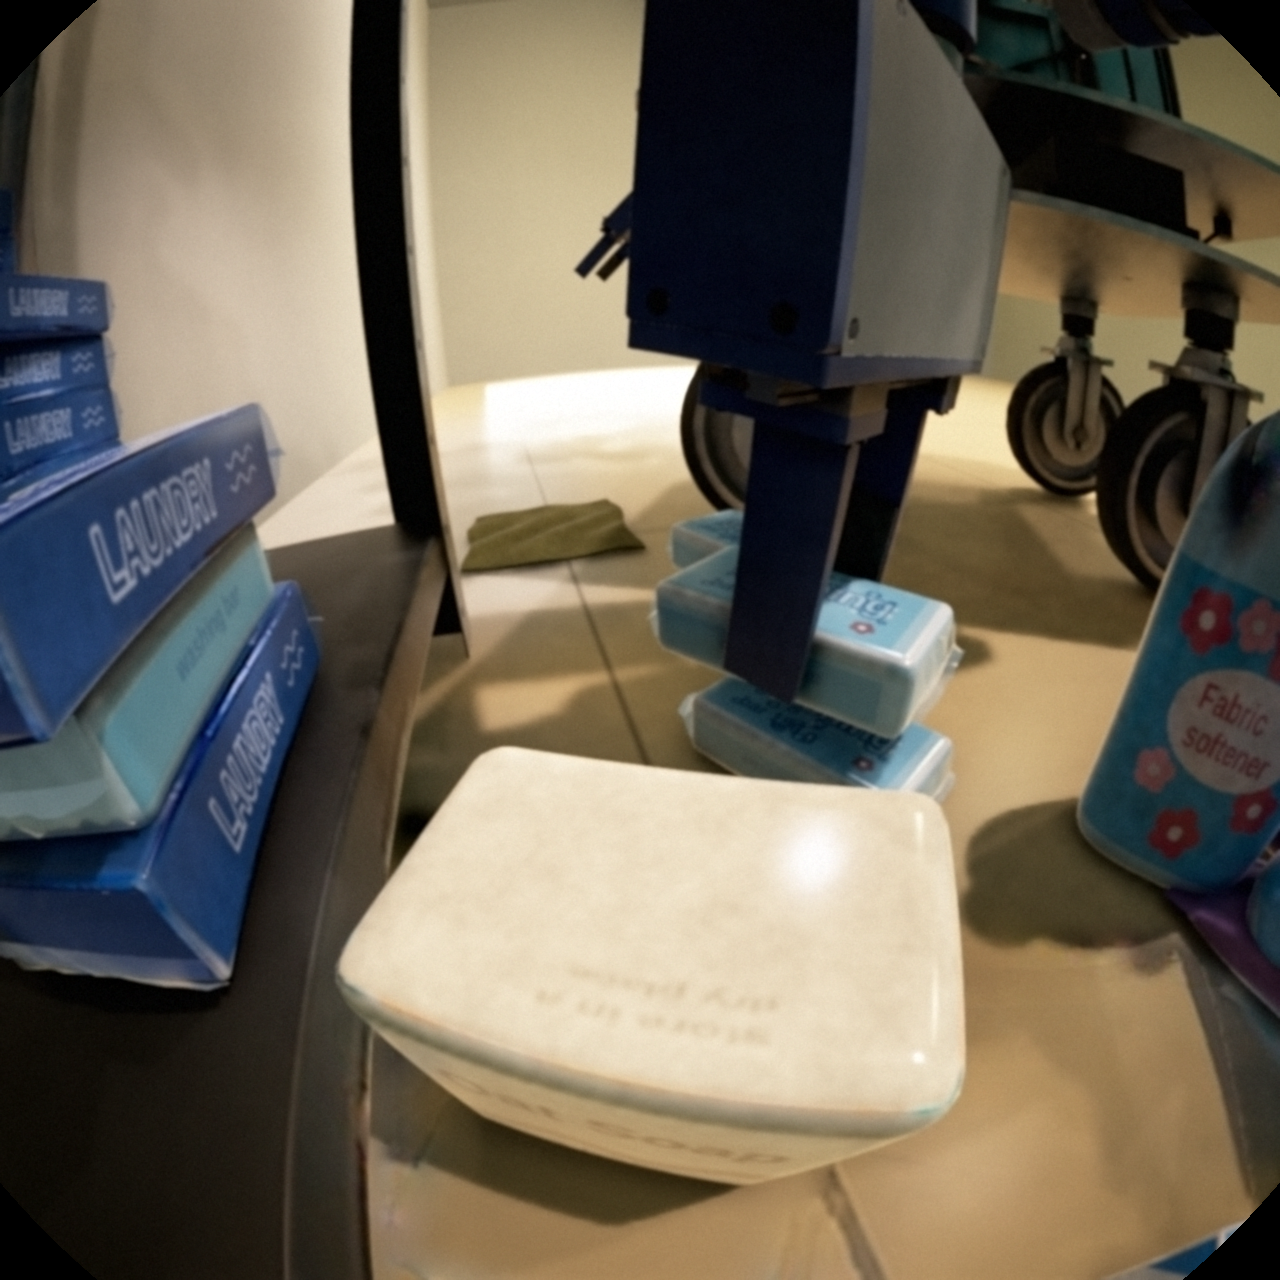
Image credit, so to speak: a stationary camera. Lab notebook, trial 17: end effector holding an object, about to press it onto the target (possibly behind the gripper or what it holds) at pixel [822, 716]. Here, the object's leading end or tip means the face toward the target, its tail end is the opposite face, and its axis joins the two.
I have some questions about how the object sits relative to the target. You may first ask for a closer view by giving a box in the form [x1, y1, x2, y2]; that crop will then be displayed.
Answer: [510, 330, 1070, 890]
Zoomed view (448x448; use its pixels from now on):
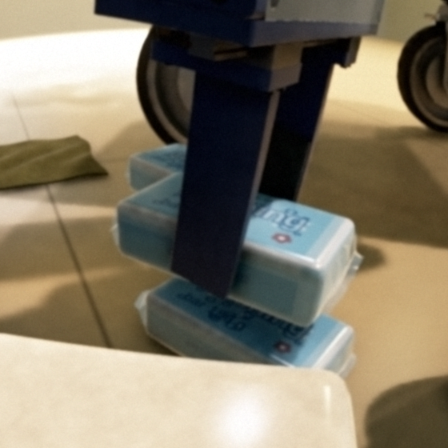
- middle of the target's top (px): (249, 309)
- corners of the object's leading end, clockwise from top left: (118, 255), (176, 219), (342, 274), (306, 331)
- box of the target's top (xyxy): [146, 256, 355, 382]
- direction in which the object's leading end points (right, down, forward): [0.06, 0.87, 0.50]
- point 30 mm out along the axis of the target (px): (257, 255)
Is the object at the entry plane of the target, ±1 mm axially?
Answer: no
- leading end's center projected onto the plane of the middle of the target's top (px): (226, 305)
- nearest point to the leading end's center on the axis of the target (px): (255, 269)
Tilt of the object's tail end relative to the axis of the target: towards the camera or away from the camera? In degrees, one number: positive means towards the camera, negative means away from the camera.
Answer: 0
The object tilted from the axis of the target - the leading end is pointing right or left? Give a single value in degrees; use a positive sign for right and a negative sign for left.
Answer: 0
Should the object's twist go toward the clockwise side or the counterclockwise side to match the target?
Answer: clockwise
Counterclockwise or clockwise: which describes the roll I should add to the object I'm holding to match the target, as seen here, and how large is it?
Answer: Clockwise, 7°.
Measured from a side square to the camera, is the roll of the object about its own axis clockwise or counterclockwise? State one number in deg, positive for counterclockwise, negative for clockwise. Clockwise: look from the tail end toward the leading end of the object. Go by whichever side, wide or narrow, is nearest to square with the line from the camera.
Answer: -25
